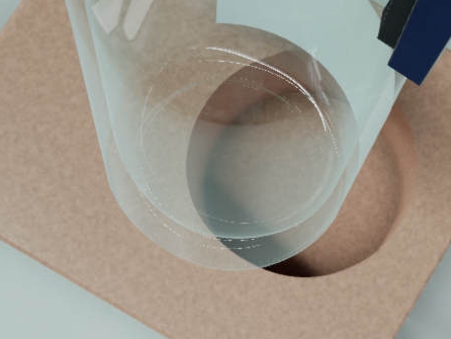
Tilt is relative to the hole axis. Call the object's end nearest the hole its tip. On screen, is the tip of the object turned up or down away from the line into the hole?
down
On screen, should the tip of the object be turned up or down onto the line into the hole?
up
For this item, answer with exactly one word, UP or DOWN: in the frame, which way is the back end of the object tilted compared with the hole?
UP
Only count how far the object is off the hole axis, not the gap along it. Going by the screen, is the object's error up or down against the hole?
The error is down on the screen.
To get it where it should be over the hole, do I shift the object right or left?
right
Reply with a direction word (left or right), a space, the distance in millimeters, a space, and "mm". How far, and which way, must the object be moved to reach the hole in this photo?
right 14 mm
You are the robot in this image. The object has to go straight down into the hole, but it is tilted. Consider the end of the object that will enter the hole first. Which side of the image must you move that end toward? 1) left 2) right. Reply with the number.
2
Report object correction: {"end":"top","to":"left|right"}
{"end":"top","to":"left"}
